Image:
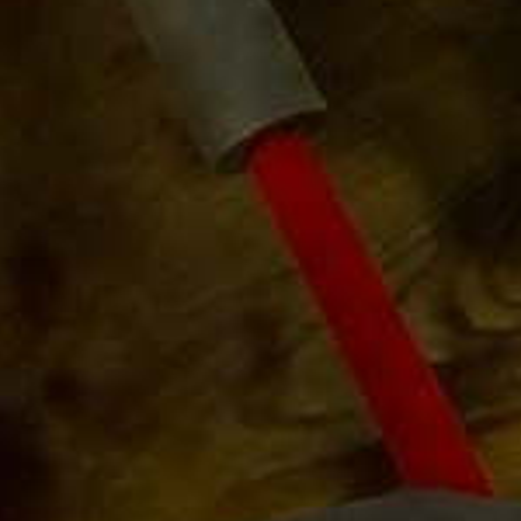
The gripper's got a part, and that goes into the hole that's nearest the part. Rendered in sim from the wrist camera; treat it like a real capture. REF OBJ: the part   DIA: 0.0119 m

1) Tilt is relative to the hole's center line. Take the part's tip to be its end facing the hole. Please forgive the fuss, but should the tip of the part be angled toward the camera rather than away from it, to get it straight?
Yes
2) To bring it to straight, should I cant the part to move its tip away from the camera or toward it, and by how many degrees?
Tip toward the camera, 20.8°
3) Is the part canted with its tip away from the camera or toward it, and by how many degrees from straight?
Tip away from the camera, 20.8°
